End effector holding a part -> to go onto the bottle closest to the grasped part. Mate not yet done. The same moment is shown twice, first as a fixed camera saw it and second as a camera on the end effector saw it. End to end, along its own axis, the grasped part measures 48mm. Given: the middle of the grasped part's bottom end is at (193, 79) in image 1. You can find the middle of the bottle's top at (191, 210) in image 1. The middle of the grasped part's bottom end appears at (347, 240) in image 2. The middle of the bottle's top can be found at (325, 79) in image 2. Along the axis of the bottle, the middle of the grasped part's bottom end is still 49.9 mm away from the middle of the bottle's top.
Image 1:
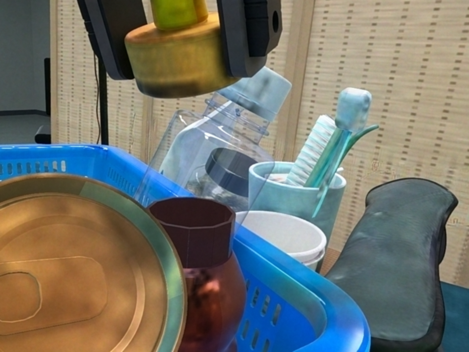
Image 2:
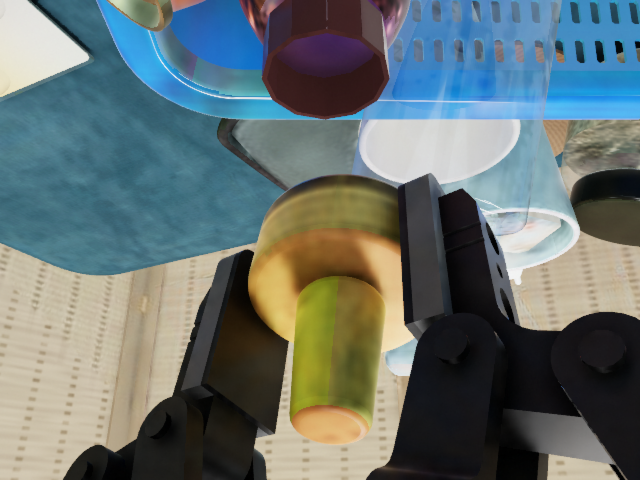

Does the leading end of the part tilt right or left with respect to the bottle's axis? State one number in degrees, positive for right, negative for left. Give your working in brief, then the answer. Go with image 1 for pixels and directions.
Leading end at (193, 79)
20 mm back along its center line: (182, 21)
If it were straight, that would be at (197, 21)
The difference has a component of 14.9 px left
At about 2.91 px/mm, that's 14.9 / 2.91 = 5.1 mm
Its tail end leans asin(5.1 / 20) = 15° that way, so its leading end points right
Answer: +15
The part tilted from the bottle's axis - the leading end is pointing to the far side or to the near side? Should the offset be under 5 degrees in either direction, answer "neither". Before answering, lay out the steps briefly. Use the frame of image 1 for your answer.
If it were straight, the part would be seen about 89° from end-on
It's seen about 73° from end-on
Its tail end leans 89 - 73 = 16° to the near side, so its leading end points to the far side
Answer: far side
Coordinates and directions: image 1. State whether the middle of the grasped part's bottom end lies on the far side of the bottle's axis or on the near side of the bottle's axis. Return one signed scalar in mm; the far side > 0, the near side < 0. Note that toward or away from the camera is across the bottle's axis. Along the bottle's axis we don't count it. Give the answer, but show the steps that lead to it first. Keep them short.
Image 1: leading end at (193, 79), bottle at (191, 210)
Image 2: leading end at (347, 240), bottle at (325, 79)
Let g be the gap along the axis, d the offset away from image 1's camera, and s the offset to the right in image 1
s ≈ -2.1 mm
In image 1 it looks 48.1 mm out along the axis: 0.94 g + 0.35 d = 48.1
In image 2 it looks 4.5 mm across the axis (right is positive): 0.86 d - 0.51 s = 4.5
Solving: g = 49.7 mm, d = 4.0 mm
Answer: +4.0
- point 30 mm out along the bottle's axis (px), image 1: (196, 134)
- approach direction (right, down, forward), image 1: [-0.09, 0.96, 0.26]
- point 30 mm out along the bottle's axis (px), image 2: (327, 170)
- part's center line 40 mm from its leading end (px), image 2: (333, 388)
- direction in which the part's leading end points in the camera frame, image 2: [0.10, -0.68, 0.73]
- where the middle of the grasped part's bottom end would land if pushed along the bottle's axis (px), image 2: (341, 79)
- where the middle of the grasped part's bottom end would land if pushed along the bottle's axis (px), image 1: (186, 207)
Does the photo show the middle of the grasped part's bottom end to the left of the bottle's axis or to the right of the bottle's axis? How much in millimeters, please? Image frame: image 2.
right, 4.5 mm
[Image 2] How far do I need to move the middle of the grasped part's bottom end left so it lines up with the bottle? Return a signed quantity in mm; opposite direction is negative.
+4.5
